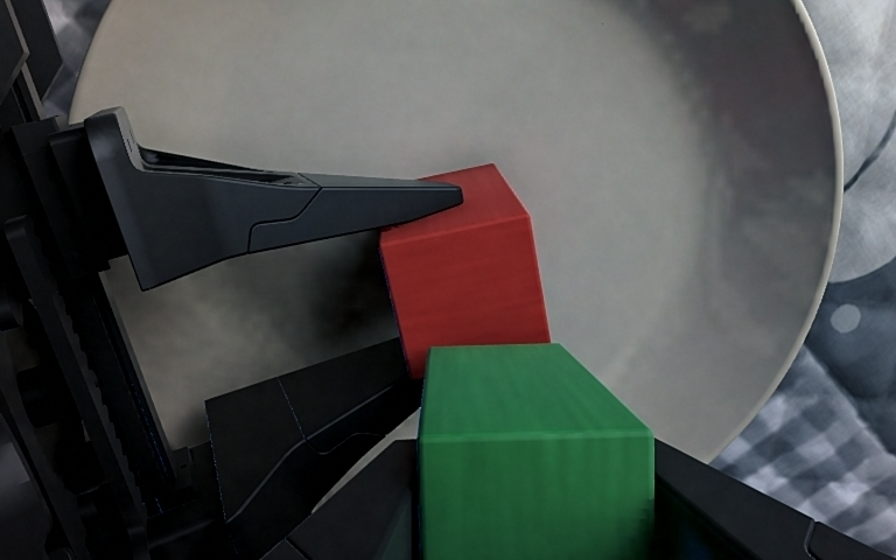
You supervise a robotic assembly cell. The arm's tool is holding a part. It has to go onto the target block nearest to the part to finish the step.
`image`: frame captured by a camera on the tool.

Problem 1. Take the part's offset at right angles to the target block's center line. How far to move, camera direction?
21.3 mm toward the camera.
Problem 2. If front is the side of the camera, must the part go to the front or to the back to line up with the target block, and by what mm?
To the front, 21.3 mm.
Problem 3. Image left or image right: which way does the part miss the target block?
Image right
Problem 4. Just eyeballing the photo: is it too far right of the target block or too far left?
It's too far right.
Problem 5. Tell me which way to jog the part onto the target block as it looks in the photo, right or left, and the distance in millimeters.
Left, 0.7 millimeters
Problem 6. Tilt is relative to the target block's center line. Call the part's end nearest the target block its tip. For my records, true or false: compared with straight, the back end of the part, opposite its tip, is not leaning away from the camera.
True
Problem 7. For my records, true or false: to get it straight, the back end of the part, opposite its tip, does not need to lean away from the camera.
False
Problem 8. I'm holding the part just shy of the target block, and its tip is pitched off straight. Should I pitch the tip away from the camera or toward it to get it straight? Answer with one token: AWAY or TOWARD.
TOWARD
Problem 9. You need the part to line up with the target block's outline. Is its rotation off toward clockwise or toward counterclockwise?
It's off toward clockwise.
